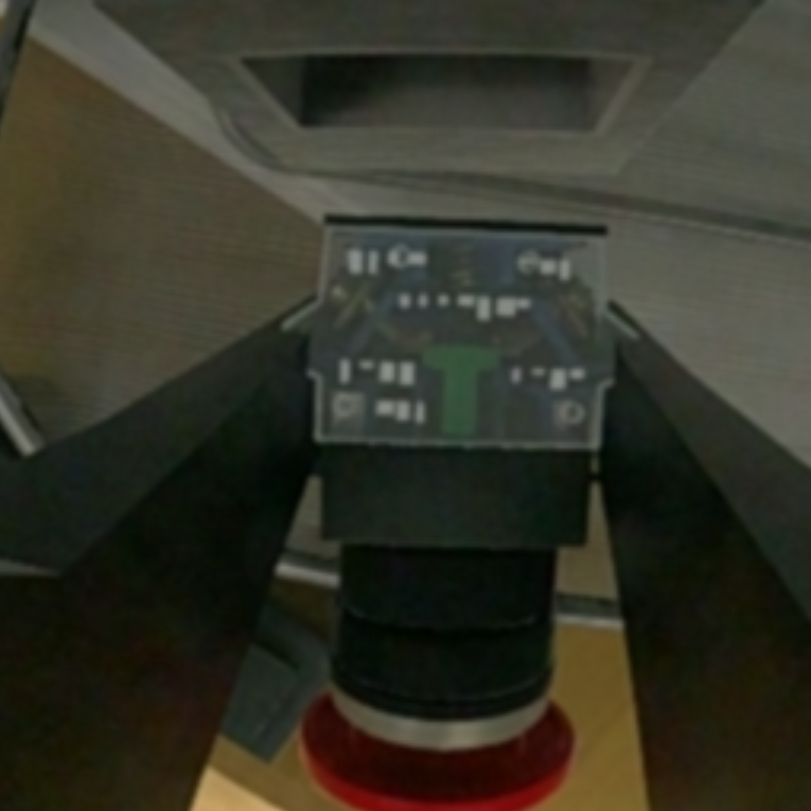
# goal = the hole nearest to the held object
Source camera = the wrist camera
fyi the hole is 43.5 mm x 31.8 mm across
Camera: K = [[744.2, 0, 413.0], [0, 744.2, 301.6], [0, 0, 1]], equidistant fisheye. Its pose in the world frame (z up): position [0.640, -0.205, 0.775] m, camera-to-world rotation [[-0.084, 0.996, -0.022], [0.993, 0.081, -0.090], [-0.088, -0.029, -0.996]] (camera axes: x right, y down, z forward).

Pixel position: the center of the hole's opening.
(440,96)

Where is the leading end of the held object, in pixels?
(459,234)

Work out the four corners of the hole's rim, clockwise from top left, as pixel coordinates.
(236,57), (635,59), (592,133), (301,128)

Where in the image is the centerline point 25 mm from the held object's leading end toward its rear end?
(452,430)

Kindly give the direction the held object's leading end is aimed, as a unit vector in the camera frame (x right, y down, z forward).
[0.04, -1.00, 0.03]

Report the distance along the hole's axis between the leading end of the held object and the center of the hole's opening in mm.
17.3 mm

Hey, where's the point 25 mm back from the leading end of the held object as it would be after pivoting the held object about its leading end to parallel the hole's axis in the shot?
(453,430)

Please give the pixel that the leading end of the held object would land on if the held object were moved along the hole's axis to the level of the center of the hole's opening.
(462,104)

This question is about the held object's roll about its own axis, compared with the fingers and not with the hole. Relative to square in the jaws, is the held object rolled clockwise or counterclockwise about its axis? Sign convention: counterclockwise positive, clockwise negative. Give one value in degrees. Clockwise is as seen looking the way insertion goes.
-4

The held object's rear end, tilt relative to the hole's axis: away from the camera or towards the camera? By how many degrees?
0°

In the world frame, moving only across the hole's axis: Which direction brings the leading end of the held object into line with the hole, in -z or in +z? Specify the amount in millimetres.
+z, 3.3 mm

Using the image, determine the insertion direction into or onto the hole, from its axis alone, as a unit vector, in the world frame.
[-1.00, -0.05, 0.00]

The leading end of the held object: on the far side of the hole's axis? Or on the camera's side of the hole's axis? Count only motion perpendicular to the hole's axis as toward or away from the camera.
Far side

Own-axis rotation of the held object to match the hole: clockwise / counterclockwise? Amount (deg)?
Counterclockwise, 5°

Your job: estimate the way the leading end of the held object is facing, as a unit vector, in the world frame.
[-1.00, -0.05, 0.00]

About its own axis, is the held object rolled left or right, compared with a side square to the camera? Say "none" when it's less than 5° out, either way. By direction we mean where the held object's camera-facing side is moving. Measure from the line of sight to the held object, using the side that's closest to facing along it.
none
